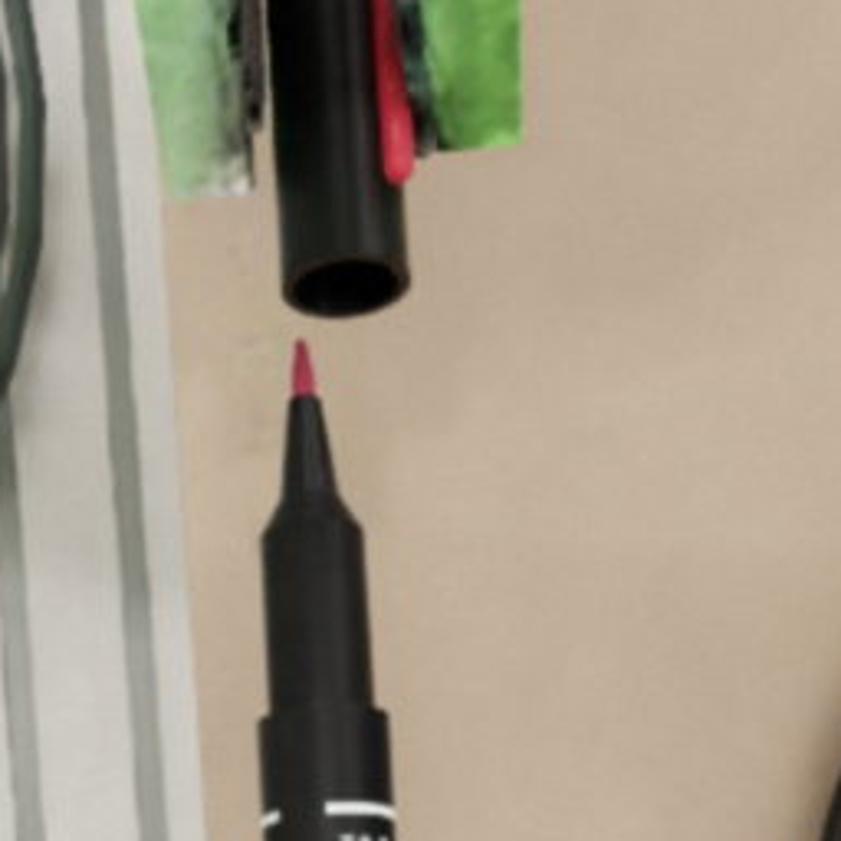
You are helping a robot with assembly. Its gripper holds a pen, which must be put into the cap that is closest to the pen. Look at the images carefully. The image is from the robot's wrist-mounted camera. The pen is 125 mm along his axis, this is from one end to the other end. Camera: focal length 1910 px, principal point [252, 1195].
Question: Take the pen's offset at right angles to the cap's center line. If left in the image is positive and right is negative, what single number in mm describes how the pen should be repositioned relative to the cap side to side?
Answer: -4.0 mm
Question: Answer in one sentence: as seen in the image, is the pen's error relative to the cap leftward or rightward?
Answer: Its error is leftward.
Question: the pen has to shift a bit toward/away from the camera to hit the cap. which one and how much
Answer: away, 3.9 mm
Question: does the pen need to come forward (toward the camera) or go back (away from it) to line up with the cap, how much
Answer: back, 3.9 mm
